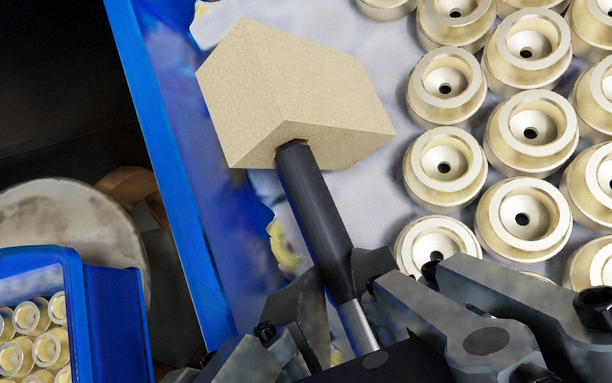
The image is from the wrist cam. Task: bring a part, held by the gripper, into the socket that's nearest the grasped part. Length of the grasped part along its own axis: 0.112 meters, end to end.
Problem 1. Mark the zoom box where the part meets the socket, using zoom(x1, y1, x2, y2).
zoom(170, 90, 340, 260)
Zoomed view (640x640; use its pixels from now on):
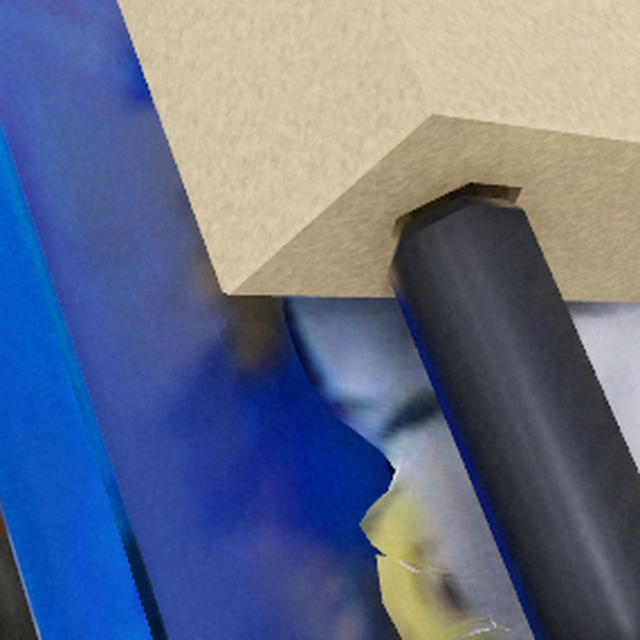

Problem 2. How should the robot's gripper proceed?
Shift the part 0.7 mm to the right and 1.9 mm away from the viewer. Then slide it straight in.

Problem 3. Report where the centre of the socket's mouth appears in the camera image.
(452, 221)

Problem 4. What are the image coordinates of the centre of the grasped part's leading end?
(448, 227)

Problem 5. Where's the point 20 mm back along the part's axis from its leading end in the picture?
(515, 385)

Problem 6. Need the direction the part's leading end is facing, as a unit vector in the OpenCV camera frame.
[-0.37, -0.88, 0.30]

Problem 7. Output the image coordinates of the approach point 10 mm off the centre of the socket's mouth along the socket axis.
(484, 298)

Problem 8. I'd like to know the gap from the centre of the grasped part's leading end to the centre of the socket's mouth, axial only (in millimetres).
1.2 mm

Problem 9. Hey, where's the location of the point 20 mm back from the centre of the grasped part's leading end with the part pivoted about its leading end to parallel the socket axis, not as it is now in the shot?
(514, 386)

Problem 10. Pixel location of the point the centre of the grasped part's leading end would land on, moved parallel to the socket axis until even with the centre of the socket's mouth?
(444, 217)

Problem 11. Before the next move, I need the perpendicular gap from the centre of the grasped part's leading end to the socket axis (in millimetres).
2.0 mm
